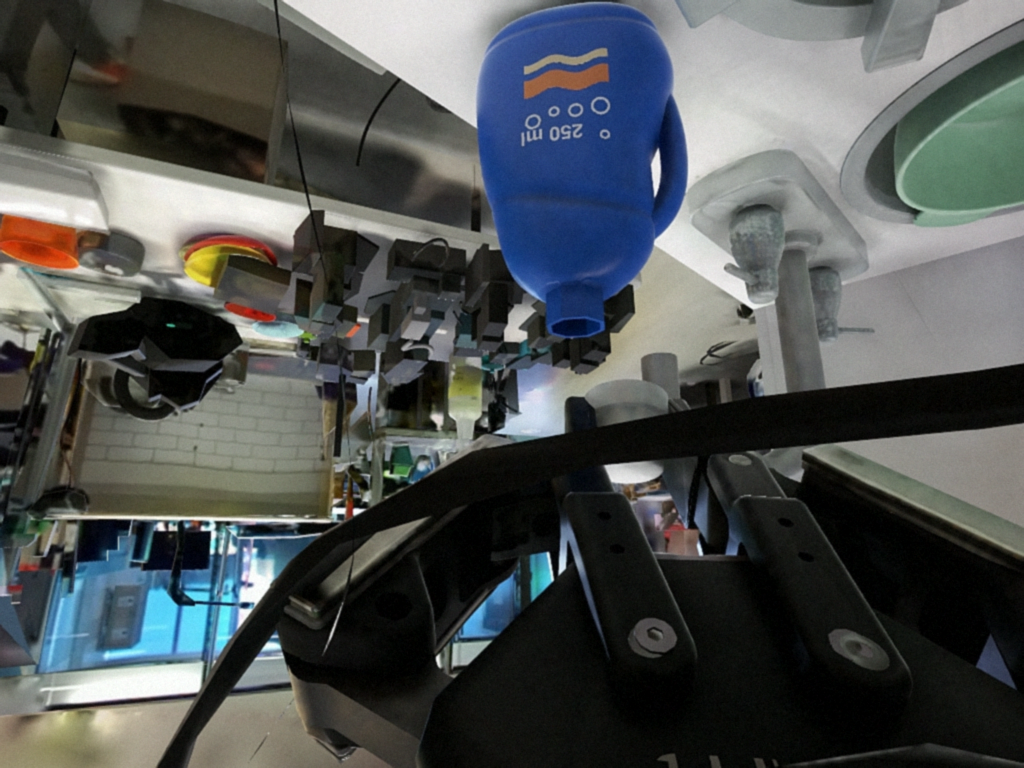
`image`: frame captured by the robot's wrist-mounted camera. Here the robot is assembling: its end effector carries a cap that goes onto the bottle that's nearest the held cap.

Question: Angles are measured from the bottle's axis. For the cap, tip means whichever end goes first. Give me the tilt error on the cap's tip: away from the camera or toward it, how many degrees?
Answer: Away from the camera, 15°
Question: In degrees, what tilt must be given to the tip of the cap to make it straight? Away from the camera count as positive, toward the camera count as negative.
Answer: -15°
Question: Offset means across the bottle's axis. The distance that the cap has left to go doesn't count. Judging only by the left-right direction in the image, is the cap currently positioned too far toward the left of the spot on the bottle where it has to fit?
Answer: No
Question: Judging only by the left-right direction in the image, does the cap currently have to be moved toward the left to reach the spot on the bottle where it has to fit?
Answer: Yes
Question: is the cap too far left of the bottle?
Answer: no
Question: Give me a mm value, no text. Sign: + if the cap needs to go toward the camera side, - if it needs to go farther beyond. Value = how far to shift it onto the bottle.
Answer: -6.5
